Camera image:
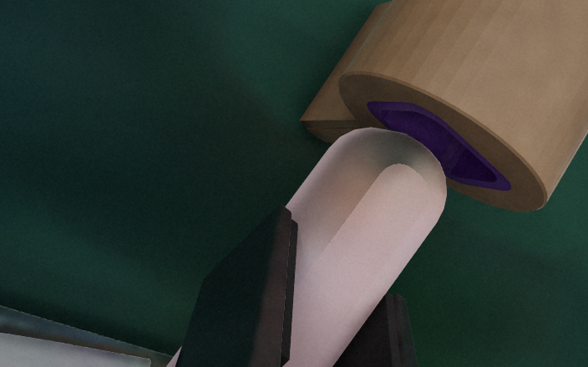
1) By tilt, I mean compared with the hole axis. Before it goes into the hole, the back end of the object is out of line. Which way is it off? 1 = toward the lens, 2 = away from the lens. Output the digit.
2

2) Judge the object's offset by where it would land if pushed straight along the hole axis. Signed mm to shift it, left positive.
-5.8 mm

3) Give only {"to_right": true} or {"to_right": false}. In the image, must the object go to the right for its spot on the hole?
{"to_right": true}

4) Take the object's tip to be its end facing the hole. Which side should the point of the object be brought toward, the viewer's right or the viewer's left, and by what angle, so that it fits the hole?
The viewer's left, 4°

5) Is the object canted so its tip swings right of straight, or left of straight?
Right

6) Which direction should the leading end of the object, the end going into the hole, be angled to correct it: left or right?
left
